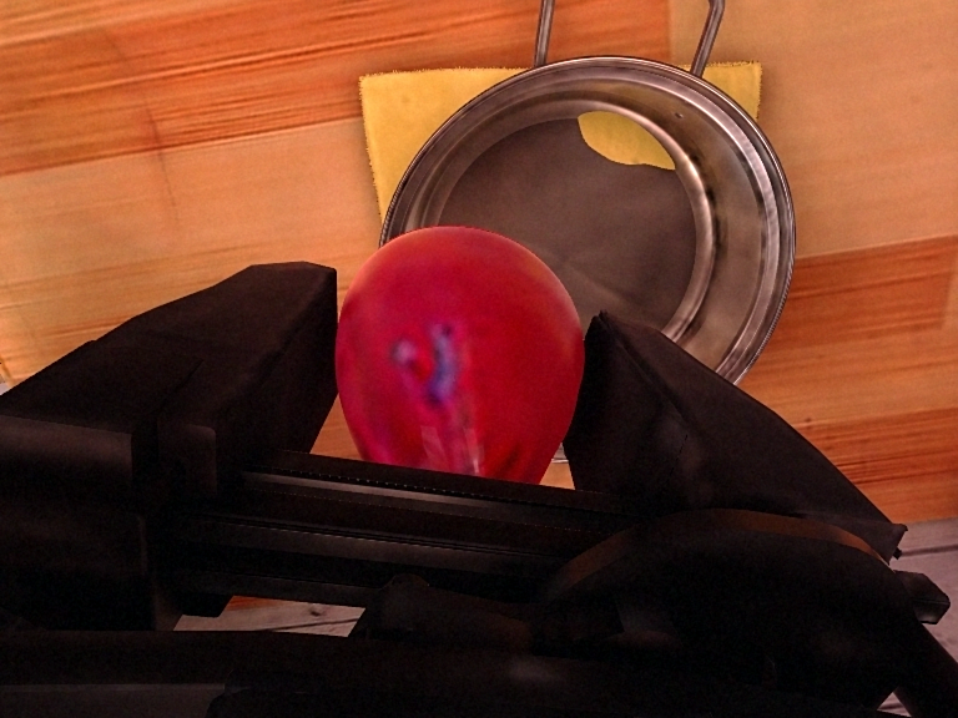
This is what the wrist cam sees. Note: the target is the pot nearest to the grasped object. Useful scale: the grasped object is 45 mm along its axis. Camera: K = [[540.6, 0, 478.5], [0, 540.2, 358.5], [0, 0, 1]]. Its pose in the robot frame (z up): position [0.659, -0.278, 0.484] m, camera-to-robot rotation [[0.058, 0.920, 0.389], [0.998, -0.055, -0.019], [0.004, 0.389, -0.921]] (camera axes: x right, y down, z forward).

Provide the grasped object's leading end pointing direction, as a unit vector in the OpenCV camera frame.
[-0.06, -0.38, 0.92]
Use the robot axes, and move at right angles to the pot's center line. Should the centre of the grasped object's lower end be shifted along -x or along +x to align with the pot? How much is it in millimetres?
0.9 mm +x
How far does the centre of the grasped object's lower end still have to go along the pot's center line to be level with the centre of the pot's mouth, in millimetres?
33.8 mm
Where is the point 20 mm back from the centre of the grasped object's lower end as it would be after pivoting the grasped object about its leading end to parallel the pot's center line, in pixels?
(450, 388)
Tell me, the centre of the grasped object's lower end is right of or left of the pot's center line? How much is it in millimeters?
29.0 mm left
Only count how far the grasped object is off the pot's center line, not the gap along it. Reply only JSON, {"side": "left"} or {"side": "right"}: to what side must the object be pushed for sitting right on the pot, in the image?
{"side": "right"}
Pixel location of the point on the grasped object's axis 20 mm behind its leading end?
(457, 387)
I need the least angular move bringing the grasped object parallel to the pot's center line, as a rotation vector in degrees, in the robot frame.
[3, 0, 0]
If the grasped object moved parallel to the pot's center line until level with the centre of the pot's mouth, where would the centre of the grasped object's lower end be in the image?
(460, 291)
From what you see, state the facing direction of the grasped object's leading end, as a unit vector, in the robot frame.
[0.00, -0.05, -1.00]
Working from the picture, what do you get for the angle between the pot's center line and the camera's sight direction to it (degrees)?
19
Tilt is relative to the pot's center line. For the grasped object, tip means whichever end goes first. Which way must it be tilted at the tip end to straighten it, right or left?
right
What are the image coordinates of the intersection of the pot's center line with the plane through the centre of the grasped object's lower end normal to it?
(617, 336)
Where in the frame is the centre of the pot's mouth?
(584, 288)
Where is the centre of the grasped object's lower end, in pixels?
(455, 341)
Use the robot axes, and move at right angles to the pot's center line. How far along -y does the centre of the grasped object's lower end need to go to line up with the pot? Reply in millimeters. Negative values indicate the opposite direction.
-30.1
